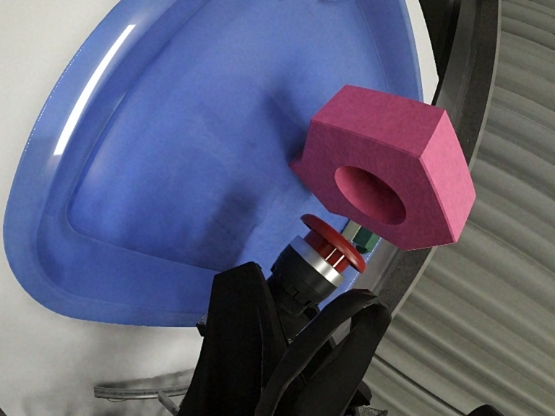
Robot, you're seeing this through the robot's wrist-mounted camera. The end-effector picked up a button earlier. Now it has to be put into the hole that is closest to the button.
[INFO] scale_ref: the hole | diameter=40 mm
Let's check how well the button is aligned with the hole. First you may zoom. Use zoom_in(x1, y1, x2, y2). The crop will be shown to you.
zoom_in(260, 120, 480, 340)
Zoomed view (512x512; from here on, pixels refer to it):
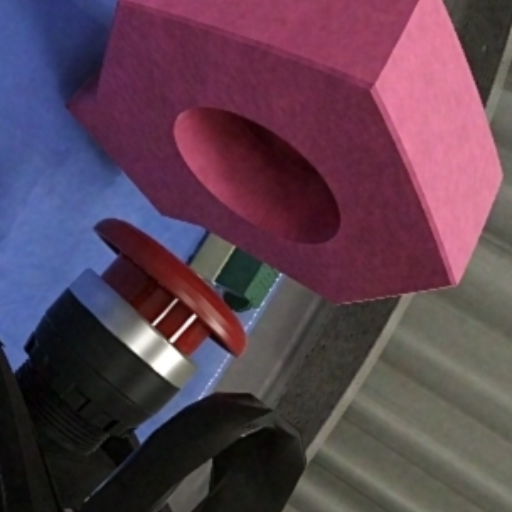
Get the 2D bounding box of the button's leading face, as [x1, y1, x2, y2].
[126, 214, 248, 323]
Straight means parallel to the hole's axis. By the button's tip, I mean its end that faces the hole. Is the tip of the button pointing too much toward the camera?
Yes
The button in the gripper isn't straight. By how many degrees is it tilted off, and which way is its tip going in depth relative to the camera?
9°, tip toward the camera
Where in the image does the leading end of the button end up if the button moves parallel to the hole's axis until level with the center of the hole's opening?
(253, 179)
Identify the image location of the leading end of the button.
(186, 269)
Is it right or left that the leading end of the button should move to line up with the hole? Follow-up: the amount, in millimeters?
0.2 mm right
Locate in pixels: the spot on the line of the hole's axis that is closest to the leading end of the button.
(187, 270)
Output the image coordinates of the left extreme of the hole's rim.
(174, 123)
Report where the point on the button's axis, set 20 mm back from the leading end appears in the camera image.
(115, 347)
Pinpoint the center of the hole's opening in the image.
(254, 180)
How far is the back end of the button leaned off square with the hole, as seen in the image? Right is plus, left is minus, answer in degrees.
-4°
